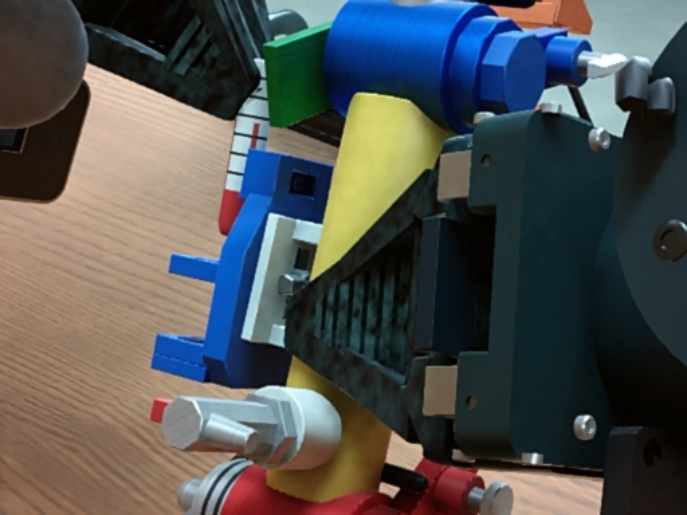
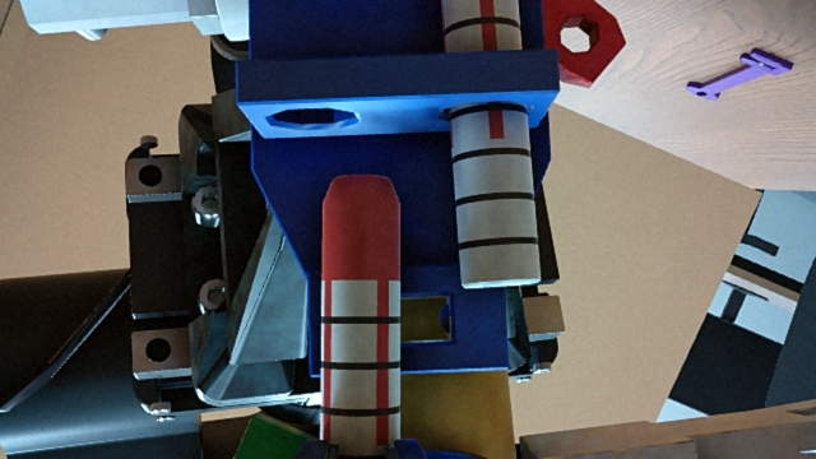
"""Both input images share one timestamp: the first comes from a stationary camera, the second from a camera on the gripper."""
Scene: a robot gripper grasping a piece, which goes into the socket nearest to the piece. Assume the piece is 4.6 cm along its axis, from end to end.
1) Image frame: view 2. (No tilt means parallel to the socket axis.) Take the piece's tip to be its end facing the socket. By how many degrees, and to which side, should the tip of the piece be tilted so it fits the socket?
3.1° to the left
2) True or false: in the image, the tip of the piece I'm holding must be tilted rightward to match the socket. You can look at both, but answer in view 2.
False
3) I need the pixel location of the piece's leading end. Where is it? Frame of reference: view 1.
[232, 236]
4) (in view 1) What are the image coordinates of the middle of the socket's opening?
[212, 261]
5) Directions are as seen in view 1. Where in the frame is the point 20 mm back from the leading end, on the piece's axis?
[246, 160]
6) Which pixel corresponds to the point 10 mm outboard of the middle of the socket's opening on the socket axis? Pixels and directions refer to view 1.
[220, 223]
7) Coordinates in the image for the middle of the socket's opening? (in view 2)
[313, 118]
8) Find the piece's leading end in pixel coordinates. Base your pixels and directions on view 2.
[361, 178]
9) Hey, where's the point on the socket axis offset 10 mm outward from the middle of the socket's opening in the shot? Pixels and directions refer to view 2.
[317, 203]
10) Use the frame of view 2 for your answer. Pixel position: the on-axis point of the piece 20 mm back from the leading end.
[360, 351]
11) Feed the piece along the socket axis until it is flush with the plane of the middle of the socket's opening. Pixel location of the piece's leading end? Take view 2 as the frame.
[358, 117]
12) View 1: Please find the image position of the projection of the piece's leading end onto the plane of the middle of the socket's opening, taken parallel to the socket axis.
[227, 263]
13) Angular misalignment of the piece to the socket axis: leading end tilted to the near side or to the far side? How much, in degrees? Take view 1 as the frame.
2.9 deg to the far side
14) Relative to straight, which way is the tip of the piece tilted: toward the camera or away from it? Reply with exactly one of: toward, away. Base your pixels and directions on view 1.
away
